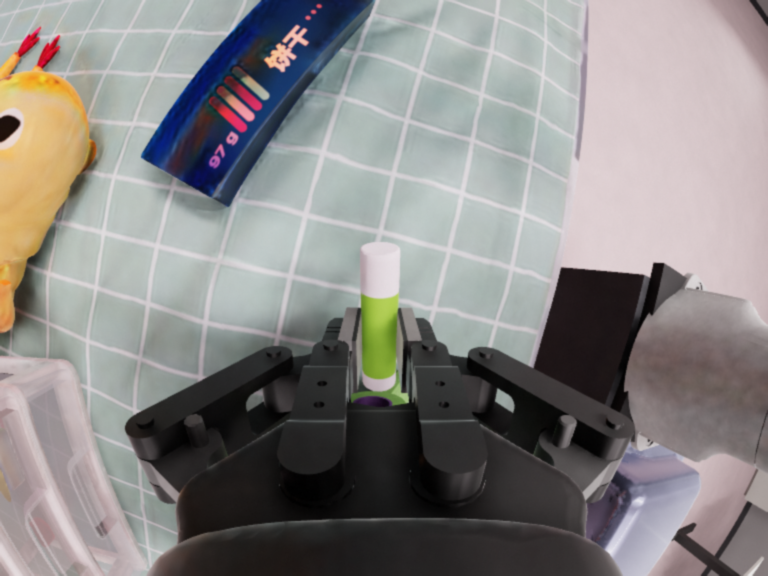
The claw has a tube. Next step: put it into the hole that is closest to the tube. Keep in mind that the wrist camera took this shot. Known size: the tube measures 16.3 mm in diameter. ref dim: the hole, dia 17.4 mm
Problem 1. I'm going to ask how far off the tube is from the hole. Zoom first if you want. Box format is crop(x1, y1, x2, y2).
crop(310, 280, 480, 450)
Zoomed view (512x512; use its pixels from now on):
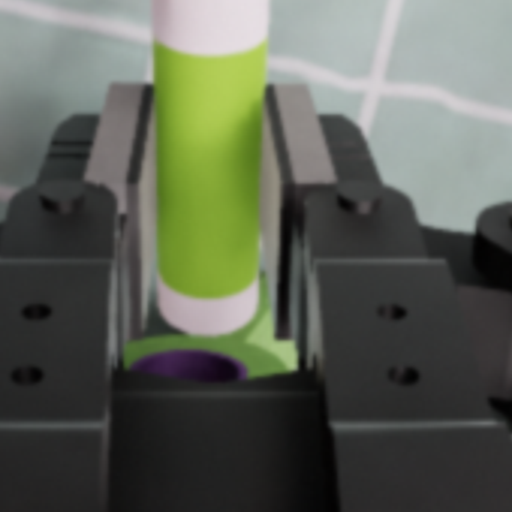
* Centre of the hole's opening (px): (187, 372)
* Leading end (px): (207, 305)
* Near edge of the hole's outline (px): (187, 394)
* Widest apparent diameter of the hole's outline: 104 px
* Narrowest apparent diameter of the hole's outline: 42 px
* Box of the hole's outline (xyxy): [135, 352, 239, 394]
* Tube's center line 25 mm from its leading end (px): (208, 181)
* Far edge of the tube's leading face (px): (207, 274)
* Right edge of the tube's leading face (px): (257, 305)
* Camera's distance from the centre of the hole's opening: 18.2 cm
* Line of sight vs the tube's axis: 49 degrees
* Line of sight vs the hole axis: 66 degrees
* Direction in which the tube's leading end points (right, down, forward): [-0.01, 0.90, 0.44]
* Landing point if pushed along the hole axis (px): (207, 368)
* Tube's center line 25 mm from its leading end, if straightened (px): (208, 159)
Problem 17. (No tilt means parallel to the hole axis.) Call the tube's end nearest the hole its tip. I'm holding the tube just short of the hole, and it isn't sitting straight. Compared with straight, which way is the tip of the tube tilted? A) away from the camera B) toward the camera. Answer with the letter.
A
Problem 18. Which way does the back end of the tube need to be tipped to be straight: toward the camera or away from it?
The back end needs to be tipped away from the camera.
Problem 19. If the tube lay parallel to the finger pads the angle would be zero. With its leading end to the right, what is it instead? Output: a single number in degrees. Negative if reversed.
0
